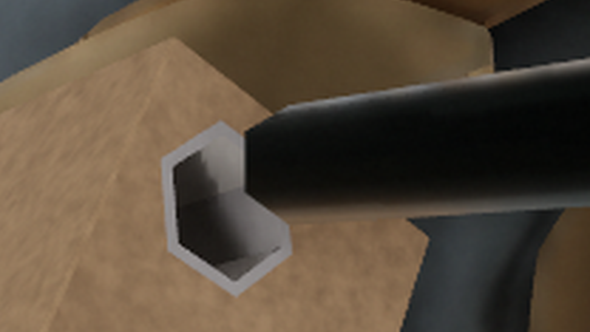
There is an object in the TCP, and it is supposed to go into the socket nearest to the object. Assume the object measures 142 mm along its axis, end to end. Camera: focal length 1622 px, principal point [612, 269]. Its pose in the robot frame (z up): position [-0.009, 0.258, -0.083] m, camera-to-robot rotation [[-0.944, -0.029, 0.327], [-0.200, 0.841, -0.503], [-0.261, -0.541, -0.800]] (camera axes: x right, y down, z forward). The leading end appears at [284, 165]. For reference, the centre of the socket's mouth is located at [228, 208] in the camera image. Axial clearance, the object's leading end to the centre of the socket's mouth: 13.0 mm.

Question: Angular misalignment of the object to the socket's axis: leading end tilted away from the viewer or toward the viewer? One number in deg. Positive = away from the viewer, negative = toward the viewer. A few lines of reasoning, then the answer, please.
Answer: Leading end at [284, 165]
20 mm back along its center line: [453, 147]
If it were straight, that would be at [475, 101]
The difference has a component of 31.2 px toward the viewer
At about 9.8 px/mm, that's 31.2 / 9.8 = 3.2 mm
Its back end leans asin(3.2 / 20) = 9° that way, so its leading end points away from the viewer
Final answer: 9

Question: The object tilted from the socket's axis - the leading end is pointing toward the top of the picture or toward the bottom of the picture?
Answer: up

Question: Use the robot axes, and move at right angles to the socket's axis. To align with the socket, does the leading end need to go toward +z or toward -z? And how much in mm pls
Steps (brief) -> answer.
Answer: Move toward the bottom of the picture ≈ 1.7 mm, along [-0.28, 0.67, -0.68]
Move away from the viewer ≈ 4.5 mm, along [-0.26, -0.74, -0.62]
z: 1.7 × -0.68 + 4.5 × -0.62 = -3.9 mm
Final answer: 3.9 mm -z

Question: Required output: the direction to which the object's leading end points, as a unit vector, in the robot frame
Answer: [0.90, -0.20, -0.39]

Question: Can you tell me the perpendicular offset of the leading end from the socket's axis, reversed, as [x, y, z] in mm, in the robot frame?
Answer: [-1.7, -2.2, -4.0]

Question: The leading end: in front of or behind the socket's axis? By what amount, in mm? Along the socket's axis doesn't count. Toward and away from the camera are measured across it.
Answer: 4.5 mm in front

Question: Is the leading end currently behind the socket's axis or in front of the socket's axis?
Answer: in front

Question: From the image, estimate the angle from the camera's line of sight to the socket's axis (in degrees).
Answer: 40

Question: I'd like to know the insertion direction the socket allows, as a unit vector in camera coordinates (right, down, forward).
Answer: [-0.77, 0.18, 0.61]

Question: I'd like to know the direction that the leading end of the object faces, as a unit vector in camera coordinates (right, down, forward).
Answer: [-0.71, 0.02, 0.71]

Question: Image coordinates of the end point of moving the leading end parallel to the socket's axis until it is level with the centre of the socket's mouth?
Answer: [179, 201]

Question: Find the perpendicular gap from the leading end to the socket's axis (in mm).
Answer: 4.8
